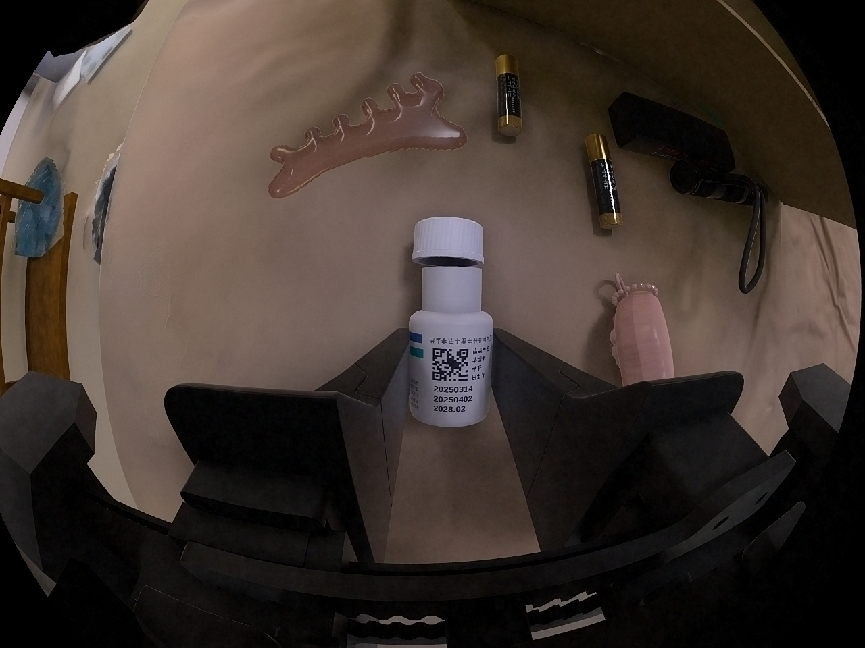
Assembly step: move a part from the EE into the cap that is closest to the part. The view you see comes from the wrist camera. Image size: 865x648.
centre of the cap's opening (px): x=447, y=262
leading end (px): x=452, y=268
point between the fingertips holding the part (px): x=443, y=343
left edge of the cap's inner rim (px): x=416, y=261
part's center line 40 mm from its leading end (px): x=449, y=390
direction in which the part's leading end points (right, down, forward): [0.01, -0.99, -0.10]
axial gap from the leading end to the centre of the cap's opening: 3.2 mm
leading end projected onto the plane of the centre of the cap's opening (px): x=452, y=258
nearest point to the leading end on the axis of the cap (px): x=447, y=271
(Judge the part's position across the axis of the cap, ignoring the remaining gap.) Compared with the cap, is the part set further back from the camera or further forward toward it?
Further forward
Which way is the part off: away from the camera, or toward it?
toward
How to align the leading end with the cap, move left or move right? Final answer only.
left
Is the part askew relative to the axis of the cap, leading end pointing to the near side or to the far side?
near side
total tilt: 4°
